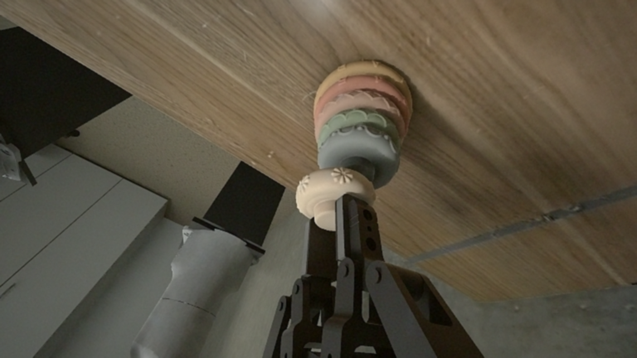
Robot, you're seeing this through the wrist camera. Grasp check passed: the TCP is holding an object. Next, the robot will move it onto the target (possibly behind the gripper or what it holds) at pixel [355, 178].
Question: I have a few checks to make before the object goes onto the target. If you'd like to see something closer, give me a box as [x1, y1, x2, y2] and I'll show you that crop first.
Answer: [280, 120, 420, 260]
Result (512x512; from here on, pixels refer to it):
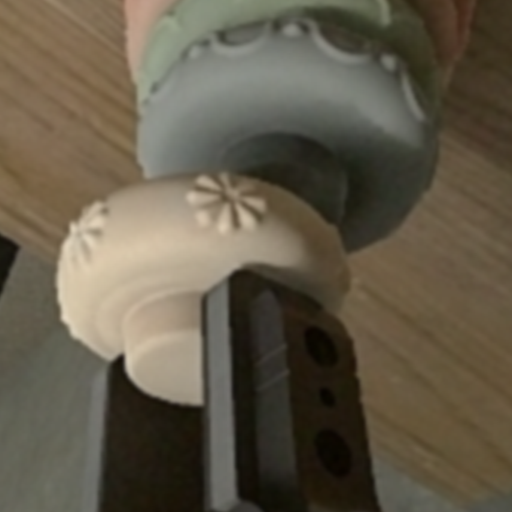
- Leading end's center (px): [199, 248]
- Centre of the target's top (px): [275, 211]
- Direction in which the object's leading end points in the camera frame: [0.04, -0.78, 0.62]
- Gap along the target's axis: 12 mm
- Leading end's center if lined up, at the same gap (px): [270, 256]
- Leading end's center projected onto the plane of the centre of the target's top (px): [209, 204]

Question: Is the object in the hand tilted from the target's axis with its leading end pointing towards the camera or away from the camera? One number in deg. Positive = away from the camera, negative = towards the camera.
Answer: -5.5

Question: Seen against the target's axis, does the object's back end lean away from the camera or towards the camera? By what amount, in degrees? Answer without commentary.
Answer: 5.5° away

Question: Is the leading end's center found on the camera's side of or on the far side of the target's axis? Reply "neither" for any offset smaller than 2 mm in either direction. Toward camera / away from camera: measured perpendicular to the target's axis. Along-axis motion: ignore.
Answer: neither
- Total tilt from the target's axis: 10.8°
